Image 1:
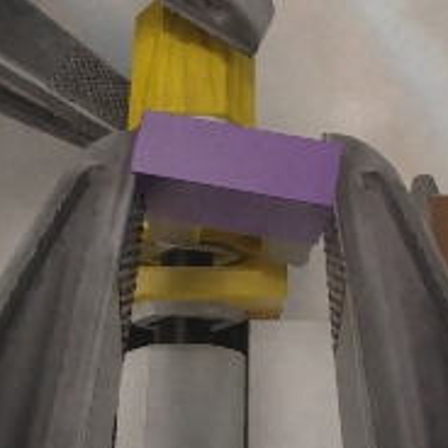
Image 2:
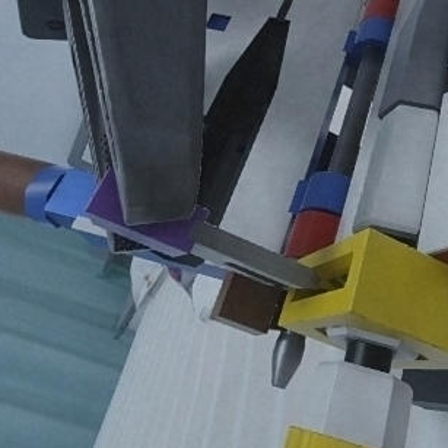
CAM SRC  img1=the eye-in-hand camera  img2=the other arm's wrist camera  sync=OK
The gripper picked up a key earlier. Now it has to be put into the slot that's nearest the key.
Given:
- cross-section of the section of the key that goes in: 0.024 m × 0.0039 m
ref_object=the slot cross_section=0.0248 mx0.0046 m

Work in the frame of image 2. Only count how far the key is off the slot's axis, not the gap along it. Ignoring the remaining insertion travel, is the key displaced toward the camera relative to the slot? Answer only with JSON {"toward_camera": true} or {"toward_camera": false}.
{"toward_camera": false}
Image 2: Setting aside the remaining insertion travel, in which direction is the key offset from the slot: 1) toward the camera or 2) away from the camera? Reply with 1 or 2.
2
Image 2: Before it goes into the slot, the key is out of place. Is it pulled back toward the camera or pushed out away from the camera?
Pushed out
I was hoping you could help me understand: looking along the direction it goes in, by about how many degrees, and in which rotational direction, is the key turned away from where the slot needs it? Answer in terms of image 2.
9.7° clockwise
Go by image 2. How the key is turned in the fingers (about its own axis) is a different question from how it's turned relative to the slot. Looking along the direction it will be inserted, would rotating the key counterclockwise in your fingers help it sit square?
Yes
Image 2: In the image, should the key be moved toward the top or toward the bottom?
Top
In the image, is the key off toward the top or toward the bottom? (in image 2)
Bottom
